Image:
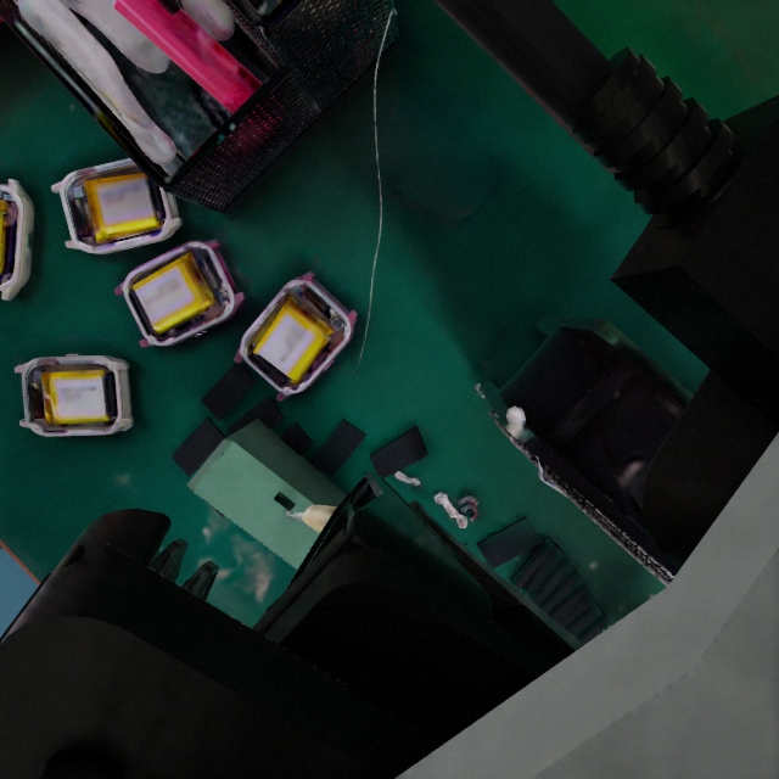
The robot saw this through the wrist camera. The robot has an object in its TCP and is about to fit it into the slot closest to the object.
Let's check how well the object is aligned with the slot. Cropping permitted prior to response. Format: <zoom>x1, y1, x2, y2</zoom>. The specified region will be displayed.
<zoom>210, 440, 340, 570</zoom>
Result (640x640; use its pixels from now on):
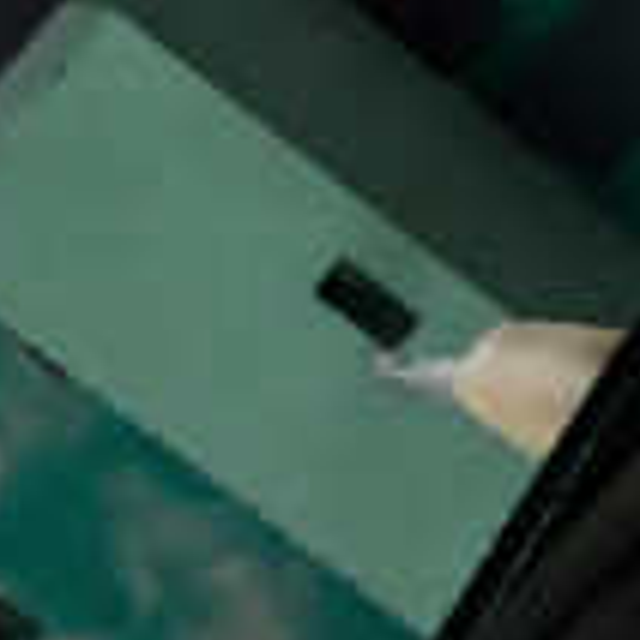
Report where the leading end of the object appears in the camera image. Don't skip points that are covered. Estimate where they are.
x=389, y=371
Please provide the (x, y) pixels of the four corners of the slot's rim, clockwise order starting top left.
x=341, y=254, x=424, y=318, x=394, y=356, x=311, y=292
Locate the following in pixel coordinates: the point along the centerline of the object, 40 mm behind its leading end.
x=548, y=400
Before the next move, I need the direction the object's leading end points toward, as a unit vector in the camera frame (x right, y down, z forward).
[-0.36, 0.13, 0.92]
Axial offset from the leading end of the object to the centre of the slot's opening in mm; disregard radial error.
Unclear when looking along the axis: roughly 0 to 18 mm. A look from the side would settle it.
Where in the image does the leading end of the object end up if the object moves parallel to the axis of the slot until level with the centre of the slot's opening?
x=385, y=368
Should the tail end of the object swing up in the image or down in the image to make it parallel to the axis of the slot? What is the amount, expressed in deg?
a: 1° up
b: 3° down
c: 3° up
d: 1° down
b
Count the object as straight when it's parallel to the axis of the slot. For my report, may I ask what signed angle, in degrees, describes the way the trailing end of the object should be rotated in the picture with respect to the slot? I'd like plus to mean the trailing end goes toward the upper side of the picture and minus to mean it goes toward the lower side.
-3°
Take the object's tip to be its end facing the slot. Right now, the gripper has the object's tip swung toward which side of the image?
Left
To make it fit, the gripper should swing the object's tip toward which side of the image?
Right
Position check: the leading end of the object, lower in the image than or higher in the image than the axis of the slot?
lower
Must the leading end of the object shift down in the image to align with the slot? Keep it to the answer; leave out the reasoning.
no
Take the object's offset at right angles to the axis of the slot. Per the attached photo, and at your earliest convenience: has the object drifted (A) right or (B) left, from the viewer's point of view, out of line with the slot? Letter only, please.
A
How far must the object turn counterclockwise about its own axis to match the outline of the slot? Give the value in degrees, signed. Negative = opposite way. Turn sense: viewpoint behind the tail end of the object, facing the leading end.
-2
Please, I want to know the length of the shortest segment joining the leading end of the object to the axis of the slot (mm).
5 mm
